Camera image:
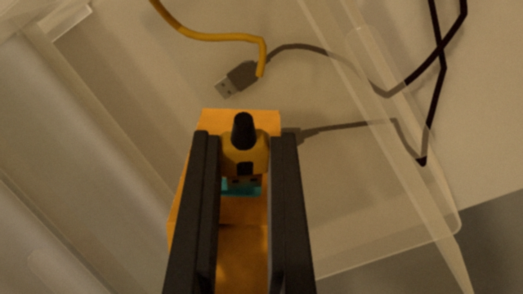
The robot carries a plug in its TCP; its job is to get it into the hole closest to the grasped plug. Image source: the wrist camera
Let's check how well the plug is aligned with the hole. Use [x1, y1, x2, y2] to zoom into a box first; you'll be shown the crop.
[110, 40, 330, 260]
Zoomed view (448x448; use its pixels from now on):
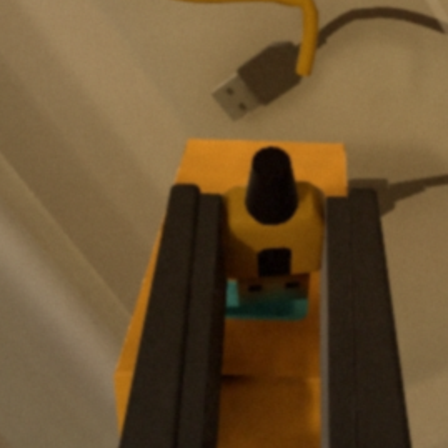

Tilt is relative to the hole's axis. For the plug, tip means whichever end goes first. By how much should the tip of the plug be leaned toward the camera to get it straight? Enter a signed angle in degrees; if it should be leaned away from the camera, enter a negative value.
30°

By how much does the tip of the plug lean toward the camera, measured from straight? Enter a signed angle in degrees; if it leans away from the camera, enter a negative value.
-30°

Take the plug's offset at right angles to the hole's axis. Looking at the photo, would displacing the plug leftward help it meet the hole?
Yes

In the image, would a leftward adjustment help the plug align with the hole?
Yes

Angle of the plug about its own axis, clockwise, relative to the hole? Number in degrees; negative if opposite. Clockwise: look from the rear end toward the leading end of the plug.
-8

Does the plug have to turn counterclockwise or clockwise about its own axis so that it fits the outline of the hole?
clockwise

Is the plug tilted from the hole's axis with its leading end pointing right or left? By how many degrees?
1 degree right

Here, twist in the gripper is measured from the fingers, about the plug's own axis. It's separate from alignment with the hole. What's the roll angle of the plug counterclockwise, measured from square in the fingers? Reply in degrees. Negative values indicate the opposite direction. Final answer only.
7

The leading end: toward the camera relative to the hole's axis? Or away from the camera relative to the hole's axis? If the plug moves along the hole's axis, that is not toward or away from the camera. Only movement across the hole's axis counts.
toward

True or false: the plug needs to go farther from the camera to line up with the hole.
True

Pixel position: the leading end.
(272,290)

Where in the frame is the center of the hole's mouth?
(243,299)

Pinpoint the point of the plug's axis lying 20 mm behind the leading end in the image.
(272,232)

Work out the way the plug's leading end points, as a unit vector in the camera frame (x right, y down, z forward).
[-0.03, 0.50, 0.86]

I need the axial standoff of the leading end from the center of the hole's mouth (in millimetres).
3.1

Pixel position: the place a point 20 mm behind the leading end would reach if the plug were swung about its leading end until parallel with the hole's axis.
(273,185)

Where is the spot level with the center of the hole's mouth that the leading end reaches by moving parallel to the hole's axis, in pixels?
(272,305)
